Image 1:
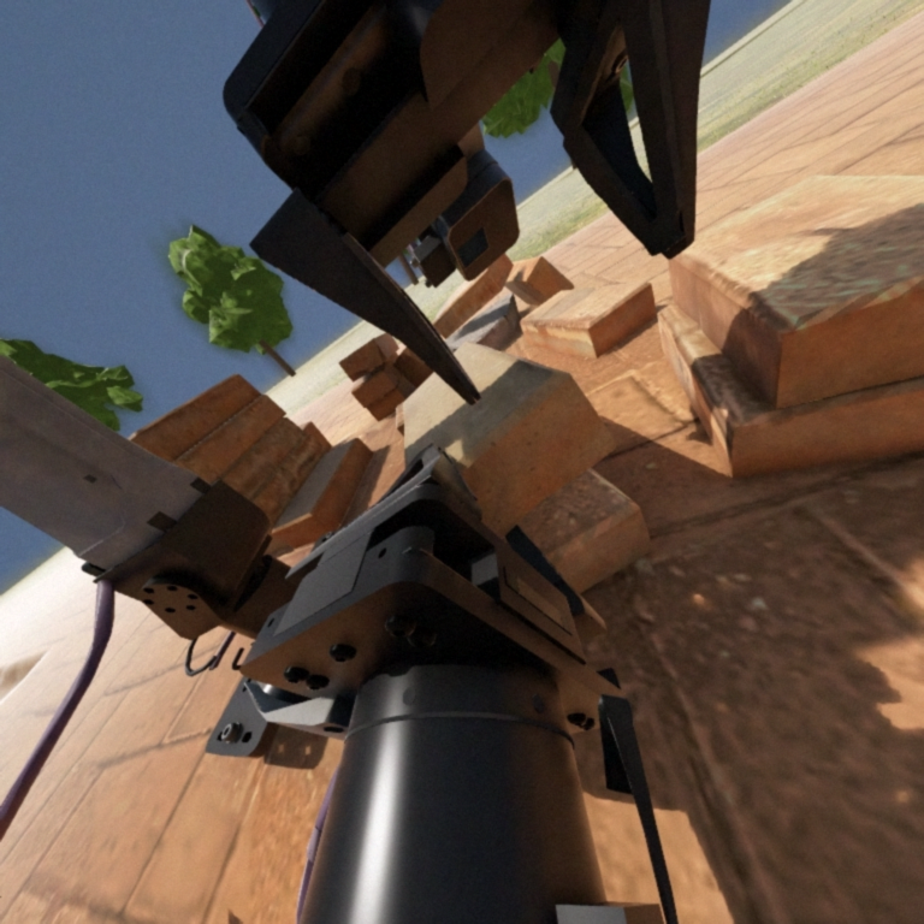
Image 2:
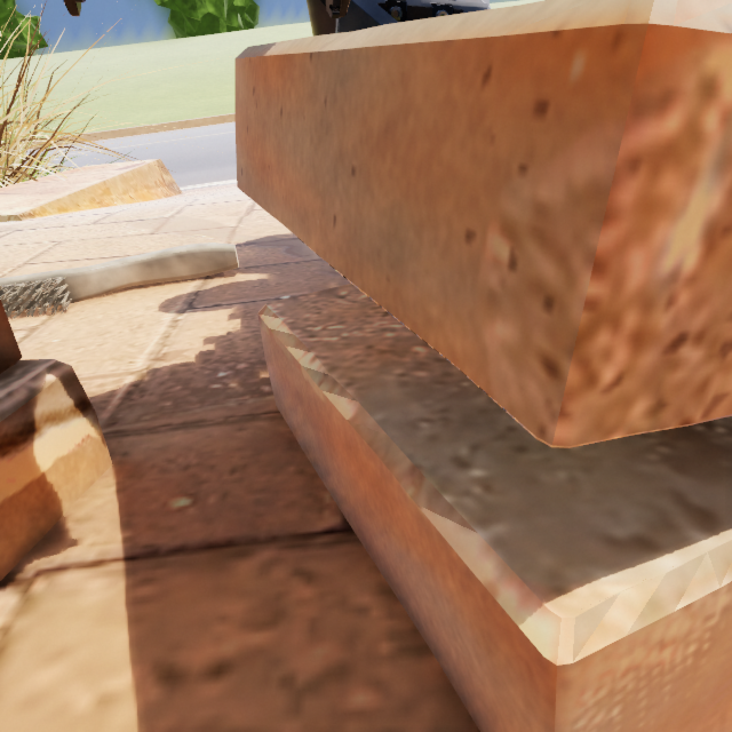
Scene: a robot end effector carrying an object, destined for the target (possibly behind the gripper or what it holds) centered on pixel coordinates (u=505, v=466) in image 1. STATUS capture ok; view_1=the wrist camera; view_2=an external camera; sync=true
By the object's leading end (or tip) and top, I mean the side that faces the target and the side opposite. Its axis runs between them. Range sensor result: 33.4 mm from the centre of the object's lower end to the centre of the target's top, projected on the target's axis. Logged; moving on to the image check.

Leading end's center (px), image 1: (487, 438)
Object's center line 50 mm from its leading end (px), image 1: (446, 394)
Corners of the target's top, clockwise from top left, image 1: (442, 447), (508, 402), (634, 503), (499, 587)
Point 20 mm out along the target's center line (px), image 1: (494, 450)
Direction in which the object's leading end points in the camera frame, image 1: [0.65, 0.61, 0.45]
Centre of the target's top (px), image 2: (476, 350)
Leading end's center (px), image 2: (471, 245)
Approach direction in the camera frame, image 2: [0.11, 0.90, 0.42]
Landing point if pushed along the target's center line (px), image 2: (475, 351)
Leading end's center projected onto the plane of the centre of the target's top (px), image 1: (505, 465)
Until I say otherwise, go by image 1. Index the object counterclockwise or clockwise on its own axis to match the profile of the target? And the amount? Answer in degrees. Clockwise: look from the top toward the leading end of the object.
Counterclockwise, 1°
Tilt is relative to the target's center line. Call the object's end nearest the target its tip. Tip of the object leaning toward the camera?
Yes
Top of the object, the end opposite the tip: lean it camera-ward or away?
Camera-ward
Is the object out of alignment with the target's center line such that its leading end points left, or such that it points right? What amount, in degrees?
Right, 9°
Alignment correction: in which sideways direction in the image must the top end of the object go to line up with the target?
Right
